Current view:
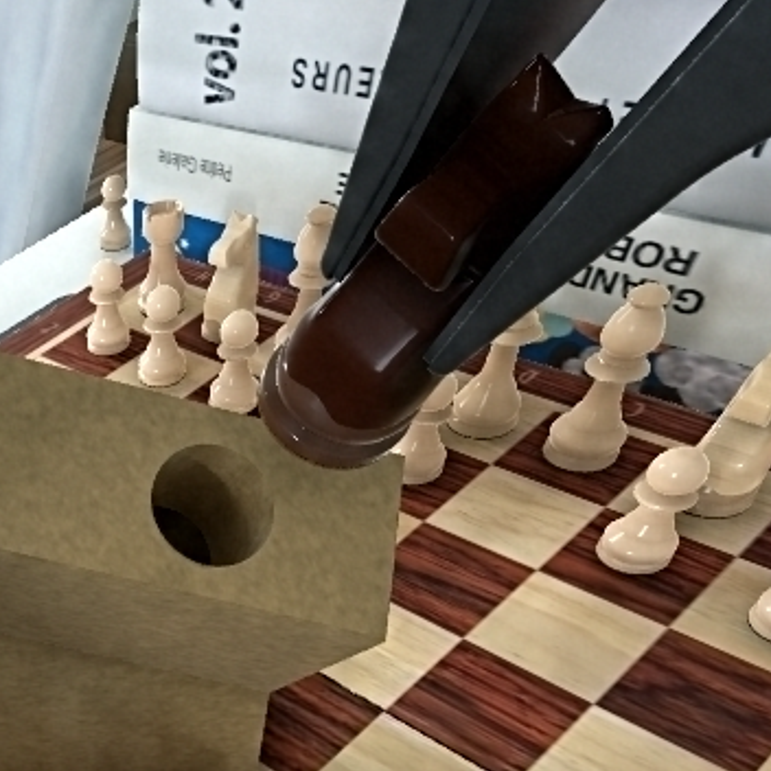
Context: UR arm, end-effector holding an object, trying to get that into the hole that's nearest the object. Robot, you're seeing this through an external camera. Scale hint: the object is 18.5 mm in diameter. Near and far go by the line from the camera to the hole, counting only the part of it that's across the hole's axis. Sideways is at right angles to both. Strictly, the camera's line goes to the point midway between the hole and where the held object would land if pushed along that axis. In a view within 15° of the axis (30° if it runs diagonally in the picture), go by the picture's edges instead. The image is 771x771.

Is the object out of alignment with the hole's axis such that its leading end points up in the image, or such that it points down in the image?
Down

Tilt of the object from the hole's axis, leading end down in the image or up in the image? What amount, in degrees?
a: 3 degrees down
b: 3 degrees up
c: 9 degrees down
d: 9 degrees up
c

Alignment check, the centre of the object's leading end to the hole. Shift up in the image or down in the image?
Up

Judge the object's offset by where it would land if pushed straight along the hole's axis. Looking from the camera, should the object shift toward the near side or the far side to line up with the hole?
Near side

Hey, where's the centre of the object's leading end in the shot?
(330, 405)

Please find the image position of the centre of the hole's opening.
(213, 504)

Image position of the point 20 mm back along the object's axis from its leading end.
(424, 273)

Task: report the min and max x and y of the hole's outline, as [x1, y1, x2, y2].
[151, 444, 273, 566]

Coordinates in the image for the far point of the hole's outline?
(254, 464)

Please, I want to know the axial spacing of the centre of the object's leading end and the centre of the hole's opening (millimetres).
28

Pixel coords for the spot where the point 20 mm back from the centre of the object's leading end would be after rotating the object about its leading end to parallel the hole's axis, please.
(442, 297)

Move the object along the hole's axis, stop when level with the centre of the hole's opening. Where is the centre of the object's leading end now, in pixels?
(226, 504)

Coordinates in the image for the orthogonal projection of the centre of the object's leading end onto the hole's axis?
(313, 404)

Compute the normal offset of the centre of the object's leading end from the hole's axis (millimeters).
2
